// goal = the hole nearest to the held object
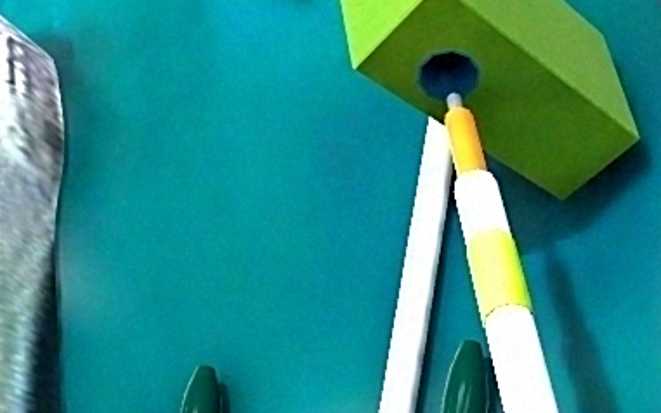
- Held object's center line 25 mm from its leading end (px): (475, 185)
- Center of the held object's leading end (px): (453, 97)
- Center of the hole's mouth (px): (448, 76)
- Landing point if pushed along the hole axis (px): (452, 92)
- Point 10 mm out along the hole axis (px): (457, 114)
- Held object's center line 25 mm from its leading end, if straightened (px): (477, 195)
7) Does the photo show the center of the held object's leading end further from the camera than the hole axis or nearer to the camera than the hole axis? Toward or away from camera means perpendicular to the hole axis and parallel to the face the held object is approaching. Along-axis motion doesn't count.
Further
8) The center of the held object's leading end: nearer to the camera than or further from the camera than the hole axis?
Further
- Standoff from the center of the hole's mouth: 1.5 mm
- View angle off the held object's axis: 36°
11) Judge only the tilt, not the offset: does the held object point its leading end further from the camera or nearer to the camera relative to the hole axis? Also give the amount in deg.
6° further
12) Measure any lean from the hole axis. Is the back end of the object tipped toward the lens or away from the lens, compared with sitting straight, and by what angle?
Toward the lens, 6°
